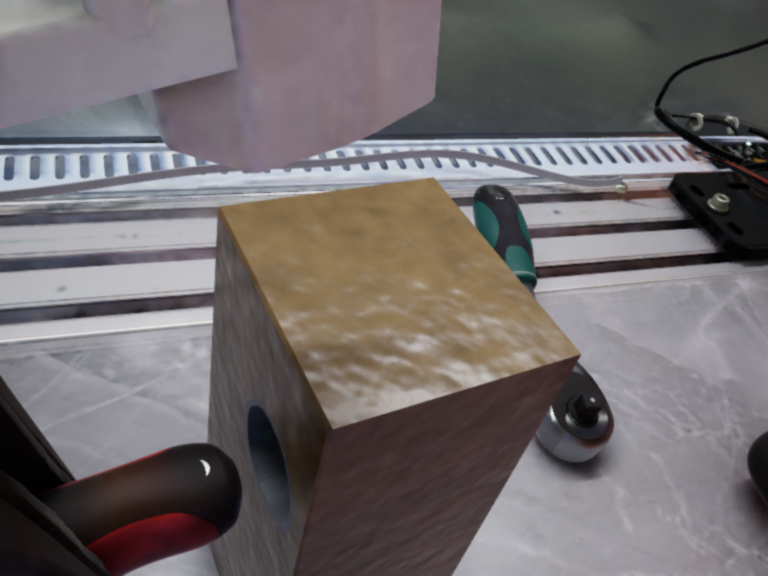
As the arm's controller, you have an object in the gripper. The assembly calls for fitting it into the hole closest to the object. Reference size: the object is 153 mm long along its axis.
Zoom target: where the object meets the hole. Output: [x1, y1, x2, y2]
[40, 246, 370, 576]
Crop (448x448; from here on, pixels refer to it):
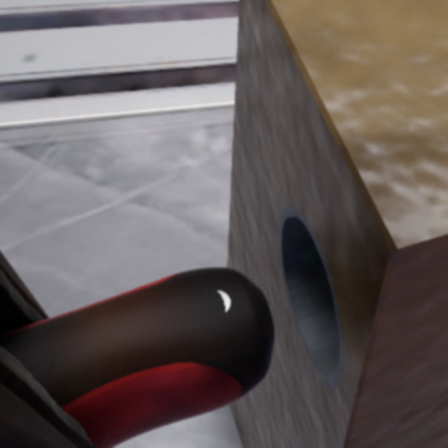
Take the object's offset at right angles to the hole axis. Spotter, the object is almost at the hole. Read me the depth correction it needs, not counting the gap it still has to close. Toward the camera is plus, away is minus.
+10.3 mm
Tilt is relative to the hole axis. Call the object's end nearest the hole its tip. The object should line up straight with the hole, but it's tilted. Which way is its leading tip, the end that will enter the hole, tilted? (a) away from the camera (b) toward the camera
b
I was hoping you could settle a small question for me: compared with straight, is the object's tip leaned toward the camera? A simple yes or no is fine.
Yes
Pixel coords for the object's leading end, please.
(267, 313)
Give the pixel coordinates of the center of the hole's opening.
(309, 295)
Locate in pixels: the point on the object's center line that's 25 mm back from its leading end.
(93, 379)
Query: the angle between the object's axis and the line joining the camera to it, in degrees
83.1°
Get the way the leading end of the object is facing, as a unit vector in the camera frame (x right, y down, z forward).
[0.89, -0.26, 0.38]
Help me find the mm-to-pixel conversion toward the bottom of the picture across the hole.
7.2
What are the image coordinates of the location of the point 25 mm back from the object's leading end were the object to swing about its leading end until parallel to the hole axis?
(90, 369)
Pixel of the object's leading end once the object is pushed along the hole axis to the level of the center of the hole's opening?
(293, 305)
